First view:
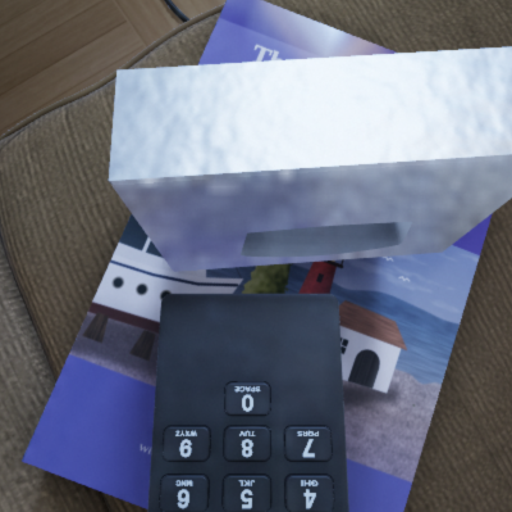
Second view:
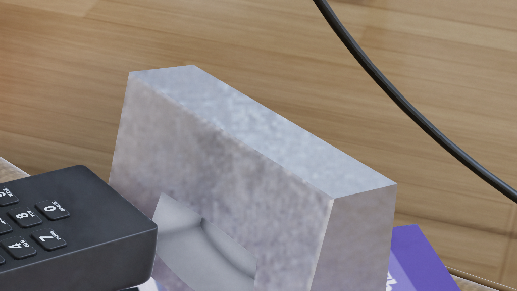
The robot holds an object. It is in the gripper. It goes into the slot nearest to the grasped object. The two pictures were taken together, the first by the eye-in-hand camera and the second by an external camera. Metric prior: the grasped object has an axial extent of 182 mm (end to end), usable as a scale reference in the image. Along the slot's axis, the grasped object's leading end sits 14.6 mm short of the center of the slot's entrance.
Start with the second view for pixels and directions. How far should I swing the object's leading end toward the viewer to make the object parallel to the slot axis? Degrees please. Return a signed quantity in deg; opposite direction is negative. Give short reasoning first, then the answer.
Leading end at (119, 224)
30 mm back along its center line: (34, 246)
If it were straight, that would be at (39, 241)
The difference has a component of 7.0 px away from the viewer
At about 1.94 px/mm, that's 7.0 / 1.94 = 3.6 mm
Its back end leans asin(3.6 / 30) = 7° that way, so its leading end points toward the viewer
Answer: -7
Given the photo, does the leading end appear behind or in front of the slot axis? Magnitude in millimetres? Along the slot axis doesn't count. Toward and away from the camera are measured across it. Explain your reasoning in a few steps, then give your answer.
The second view: leading end at (119, 224), slot at (200, 255)
The first view: leading end at (250, 295), slot at (324, 242)
Let g be the gap along the axis, d the offset away from the second view's camera, and s the offset downward in the second view
s ≈ -15.0 mm
In the second view it looks 21.6 mm out along the axis: 0.76 g + 0.65 d + 0.02 s = 21.6
In the first view it looks -21.4 mm across the axis (right is positive): -0.91 d + 0.42 s = -21.4
Solving: g = 14.6 mm, d = 16.6 mm
Answer: 16.6 mm behind
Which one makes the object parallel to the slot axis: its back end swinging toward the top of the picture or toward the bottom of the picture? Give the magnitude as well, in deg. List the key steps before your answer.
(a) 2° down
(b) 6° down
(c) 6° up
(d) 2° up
Leading end at (119, 224)
30 mm back along its center line: (34, 246)
If it were straight, that would be at (39, 241)
The difference has a component of 3.9 px toward the bottom of the picture
At about 3.43 px/mm, that's 3.9 / 3.43 = 1.1 mm
Its back end leans asin(1.1 / 30) = 2° that way, so its leading end points toward the top of the picture
Answer: d
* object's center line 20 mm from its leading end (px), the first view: (250, 374)
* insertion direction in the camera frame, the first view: [-0.07, -0.93, 0.37]
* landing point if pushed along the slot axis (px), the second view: (156, 216)
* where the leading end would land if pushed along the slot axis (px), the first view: (247, 244)
